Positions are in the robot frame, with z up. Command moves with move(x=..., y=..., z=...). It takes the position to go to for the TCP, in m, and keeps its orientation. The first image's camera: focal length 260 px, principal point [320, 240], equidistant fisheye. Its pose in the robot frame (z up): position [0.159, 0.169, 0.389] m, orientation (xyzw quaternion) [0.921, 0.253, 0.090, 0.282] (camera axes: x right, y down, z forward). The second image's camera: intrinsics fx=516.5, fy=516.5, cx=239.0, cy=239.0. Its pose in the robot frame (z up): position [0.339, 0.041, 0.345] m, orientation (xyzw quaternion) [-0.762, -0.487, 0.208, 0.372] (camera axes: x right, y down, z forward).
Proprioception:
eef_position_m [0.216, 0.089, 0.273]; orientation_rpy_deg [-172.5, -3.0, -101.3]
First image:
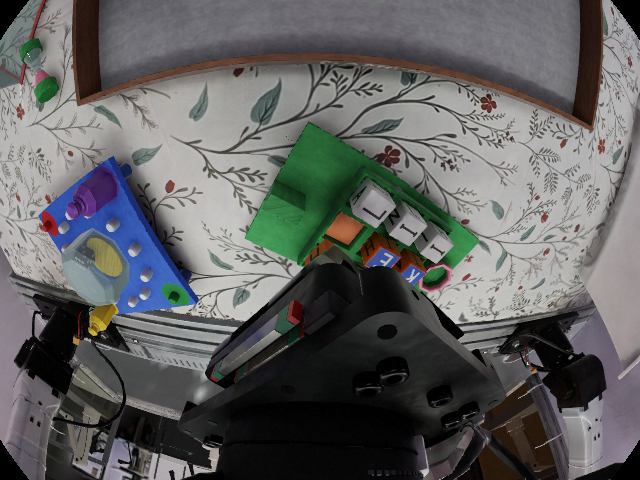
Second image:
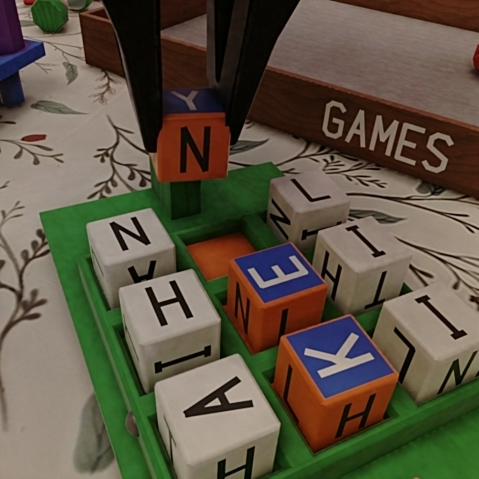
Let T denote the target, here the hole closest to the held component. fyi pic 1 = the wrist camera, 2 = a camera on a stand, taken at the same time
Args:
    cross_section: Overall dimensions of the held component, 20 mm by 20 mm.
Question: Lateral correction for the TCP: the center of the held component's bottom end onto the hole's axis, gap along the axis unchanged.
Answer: move(x=0.227, y=0.097, z=0.273)

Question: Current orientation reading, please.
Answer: [-172.5, -3.0, -101.3]

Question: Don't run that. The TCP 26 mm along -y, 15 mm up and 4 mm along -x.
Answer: move(x=0.212, y=0.063, z=0.288)
